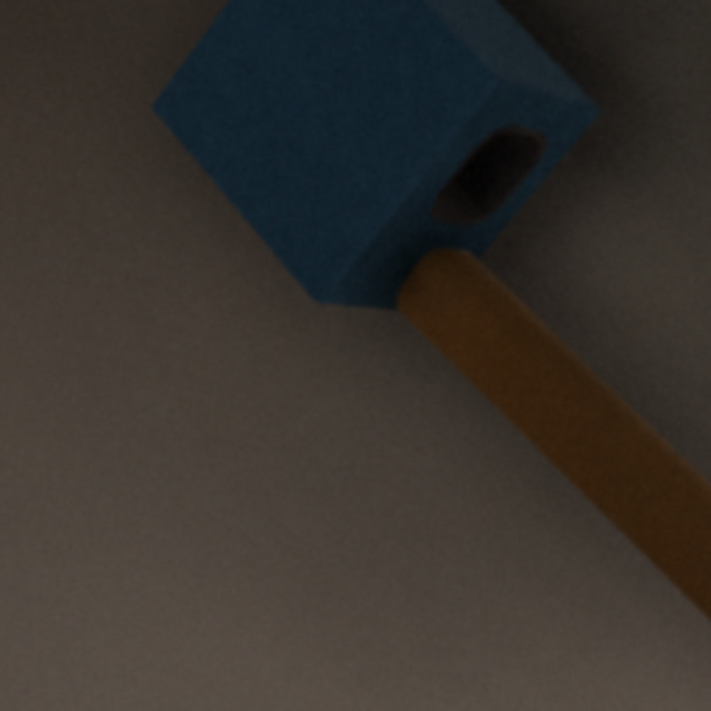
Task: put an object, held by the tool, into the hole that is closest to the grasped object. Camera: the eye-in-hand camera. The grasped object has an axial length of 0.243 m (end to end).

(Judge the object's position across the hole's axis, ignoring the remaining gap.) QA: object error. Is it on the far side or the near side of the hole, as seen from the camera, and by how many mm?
Far side, 3.2 mm
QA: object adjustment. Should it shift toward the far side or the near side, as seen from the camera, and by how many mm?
Near side, 3.2 mm
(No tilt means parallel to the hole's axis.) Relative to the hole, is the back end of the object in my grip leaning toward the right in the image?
Yes
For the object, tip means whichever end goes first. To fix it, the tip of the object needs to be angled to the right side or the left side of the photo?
It needs to be angled to the right side.
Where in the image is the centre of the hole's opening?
[490, 176]
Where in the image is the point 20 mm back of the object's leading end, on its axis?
[592, 435]
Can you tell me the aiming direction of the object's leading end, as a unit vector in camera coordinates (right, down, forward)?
[-0.67, -0.66, 0.33]
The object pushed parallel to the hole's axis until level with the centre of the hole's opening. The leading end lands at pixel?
[418, 263]
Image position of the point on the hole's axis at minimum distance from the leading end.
[500, 187]
